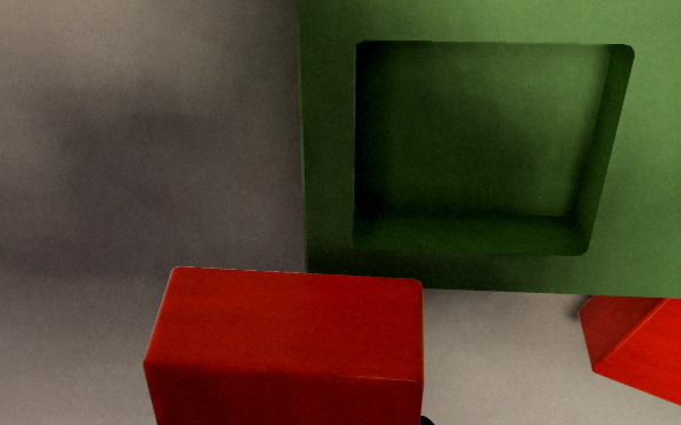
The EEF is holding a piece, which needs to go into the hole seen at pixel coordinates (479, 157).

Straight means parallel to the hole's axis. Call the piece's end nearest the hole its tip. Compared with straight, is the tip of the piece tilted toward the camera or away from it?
The tip is tilted 3° toward the camera.
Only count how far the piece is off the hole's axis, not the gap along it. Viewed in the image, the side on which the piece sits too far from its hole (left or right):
Left
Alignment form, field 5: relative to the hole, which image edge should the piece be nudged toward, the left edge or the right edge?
Right edge
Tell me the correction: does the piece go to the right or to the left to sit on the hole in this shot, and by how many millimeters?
To the right, 24 millimeters
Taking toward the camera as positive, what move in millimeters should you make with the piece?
20 mm
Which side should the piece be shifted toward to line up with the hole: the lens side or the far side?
the lens side
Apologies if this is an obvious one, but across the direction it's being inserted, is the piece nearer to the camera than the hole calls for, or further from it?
further
